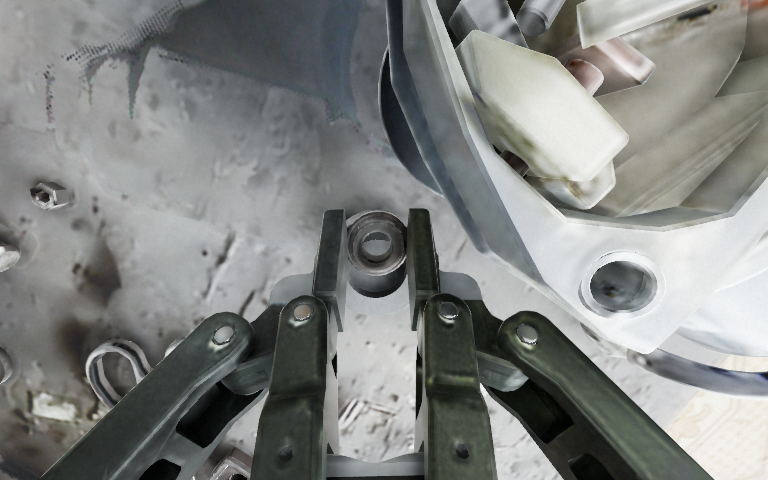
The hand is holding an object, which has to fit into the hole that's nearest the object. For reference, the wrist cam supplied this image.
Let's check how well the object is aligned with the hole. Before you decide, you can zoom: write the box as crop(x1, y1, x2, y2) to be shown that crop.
crop(250, 80, 470, 300)
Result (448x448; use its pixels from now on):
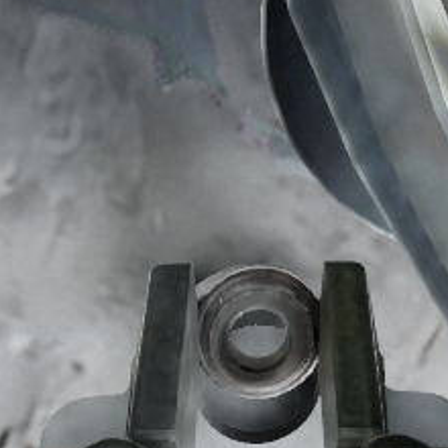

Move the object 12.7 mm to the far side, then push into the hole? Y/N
No. Tilt the object's back end 5° to the far side, pivoting on its leading end. Then make that move, and slide it straight in.
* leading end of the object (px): (259, 329)
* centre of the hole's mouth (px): (257, 385)
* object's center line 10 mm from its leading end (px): (259, 339)
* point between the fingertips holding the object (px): (258, 299)
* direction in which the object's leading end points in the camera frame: [-0.02, -0.18, 0.98]
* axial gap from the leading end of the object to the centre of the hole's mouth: 2.1 mm
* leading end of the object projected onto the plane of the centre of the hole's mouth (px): (259, 326)
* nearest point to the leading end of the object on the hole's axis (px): (257, 389)
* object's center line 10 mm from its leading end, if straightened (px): (259, 343)
